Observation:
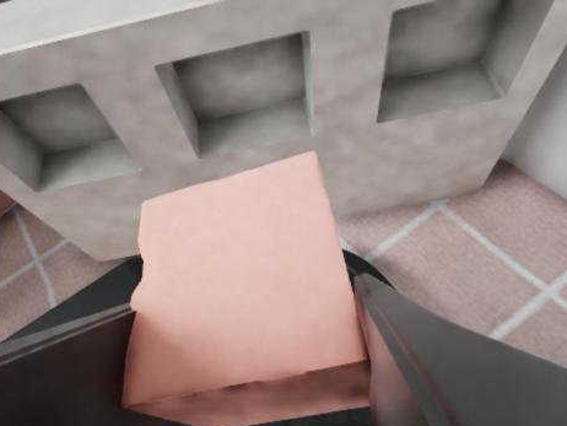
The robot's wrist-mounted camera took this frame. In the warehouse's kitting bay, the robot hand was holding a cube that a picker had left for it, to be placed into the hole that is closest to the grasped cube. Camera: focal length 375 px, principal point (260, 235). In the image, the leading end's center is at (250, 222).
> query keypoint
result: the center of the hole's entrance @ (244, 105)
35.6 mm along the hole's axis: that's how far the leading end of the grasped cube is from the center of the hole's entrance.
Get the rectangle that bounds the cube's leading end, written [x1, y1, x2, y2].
[140, 147, 337, 272]

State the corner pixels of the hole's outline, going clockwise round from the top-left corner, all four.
(152, 65), (309, 29), (315, 136), (198, 159)

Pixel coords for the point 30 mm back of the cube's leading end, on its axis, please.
(265, 364)

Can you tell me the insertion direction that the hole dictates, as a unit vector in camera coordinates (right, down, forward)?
[-0.11, -0.87, 0.49]

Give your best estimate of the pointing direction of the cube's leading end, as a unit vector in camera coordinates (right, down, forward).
[-0.10, -0.81, 0.57]

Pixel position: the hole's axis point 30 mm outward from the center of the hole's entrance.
(256, 200)

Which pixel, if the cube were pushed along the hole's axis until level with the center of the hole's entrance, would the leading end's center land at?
(237, 105)

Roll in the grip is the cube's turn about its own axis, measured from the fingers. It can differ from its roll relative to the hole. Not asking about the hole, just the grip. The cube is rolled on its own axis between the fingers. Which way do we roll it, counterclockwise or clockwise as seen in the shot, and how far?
Clockwise, 4°

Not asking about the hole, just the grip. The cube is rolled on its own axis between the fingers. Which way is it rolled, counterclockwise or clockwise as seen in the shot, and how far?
Counterclockwise, 4°

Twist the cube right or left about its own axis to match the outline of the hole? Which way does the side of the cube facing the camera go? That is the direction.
right

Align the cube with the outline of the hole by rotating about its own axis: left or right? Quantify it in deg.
right, 7 deg

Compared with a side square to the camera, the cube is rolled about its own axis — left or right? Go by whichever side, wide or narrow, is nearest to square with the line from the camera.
left

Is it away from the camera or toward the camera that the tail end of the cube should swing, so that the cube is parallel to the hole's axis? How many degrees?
away, 6 deg

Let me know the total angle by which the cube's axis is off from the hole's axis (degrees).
6 deg
